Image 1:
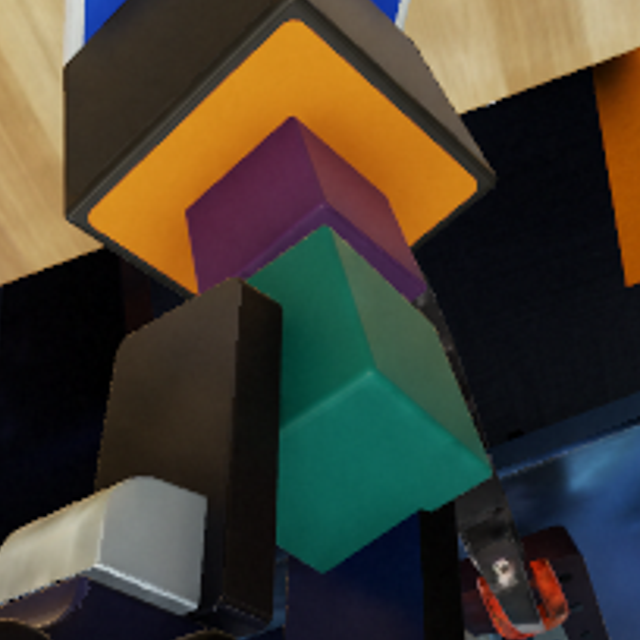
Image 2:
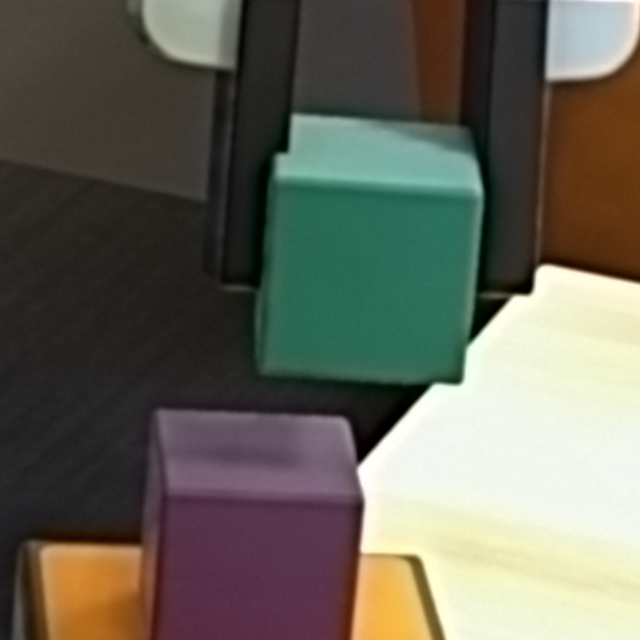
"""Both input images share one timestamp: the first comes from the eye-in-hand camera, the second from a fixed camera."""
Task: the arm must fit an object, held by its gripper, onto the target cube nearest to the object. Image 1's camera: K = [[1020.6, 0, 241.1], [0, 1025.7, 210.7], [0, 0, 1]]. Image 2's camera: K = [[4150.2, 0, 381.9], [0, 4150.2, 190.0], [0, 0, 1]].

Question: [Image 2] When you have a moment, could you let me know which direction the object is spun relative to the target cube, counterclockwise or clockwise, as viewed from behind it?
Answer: Clockwise
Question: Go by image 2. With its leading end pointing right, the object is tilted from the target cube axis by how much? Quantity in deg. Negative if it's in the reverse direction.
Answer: 1
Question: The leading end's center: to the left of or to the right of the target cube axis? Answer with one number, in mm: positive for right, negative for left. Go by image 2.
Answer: 11
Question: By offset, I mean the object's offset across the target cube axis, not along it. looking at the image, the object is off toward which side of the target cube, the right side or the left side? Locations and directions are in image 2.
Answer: the right side
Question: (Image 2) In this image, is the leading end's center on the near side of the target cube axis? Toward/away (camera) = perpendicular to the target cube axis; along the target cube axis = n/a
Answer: yes
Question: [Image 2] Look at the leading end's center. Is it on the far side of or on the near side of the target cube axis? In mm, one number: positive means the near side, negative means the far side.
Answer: 2
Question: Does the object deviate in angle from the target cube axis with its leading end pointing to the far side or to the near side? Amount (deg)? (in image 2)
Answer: 1° to the near side
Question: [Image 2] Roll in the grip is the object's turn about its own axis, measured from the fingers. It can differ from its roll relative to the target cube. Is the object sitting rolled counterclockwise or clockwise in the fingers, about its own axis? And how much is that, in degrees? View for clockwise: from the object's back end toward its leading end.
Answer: 5° clockwise
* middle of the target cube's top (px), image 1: (316, 299)
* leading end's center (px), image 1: (305, 327)
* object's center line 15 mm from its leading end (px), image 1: (328, 414)
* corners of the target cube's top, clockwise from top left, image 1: (197, 309), (324, 201), (432, 290), (309, 385)
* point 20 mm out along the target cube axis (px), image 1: (346, 397)
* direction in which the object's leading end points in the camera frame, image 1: [-0.13, -0.60, 0.79]
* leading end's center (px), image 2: (357, 344)
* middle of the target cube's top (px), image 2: (257, 452)
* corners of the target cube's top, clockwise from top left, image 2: (150, 406), (349, 415), (368, 499), (161, 490)
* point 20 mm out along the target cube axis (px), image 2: (271, 303)
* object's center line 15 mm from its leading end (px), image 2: (367, 230)
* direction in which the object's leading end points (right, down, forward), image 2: [-0.08, 0.94, 0.32]
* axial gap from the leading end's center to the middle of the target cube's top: 16 mm
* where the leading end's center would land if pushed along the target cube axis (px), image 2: (345, 466)
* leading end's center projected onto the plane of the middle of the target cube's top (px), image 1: (283, 250)
